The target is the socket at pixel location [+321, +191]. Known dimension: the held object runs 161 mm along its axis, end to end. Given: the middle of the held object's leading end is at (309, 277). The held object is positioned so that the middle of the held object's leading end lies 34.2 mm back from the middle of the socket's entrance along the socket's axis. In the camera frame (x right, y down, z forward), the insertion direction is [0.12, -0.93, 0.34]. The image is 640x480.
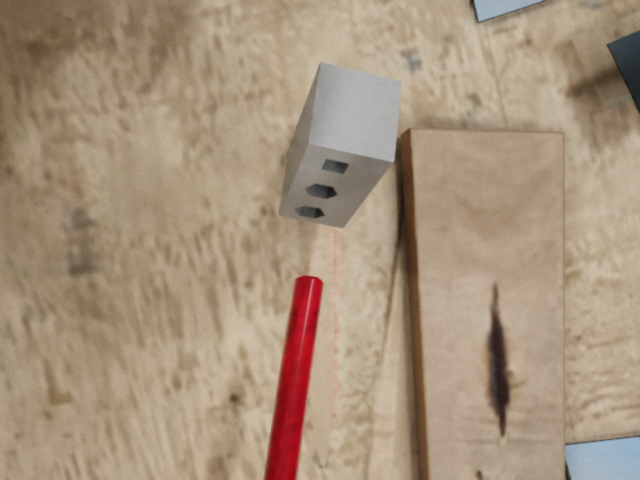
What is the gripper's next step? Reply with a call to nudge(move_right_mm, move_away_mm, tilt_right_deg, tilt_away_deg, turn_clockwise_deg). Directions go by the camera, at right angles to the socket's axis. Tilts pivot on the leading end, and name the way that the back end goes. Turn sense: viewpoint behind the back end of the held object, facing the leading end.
nudge(0.1, 9.5, 1, -6, 0)

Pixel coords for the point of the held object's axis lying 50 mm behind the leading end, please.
(284, 444)

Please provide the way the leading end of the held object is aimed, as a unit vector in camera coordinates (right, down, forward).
[0.14, -0.96, 0.24]

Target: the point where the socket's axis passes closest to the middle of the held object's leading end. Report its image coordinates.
(308, 285)

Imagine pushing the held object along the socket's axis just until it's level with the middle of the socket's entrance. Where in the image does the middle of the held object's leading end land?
(322, 179)

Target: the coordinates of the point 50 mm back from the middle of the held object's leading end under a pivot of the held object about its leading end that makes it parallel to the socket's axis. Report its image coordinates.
(285, 446)
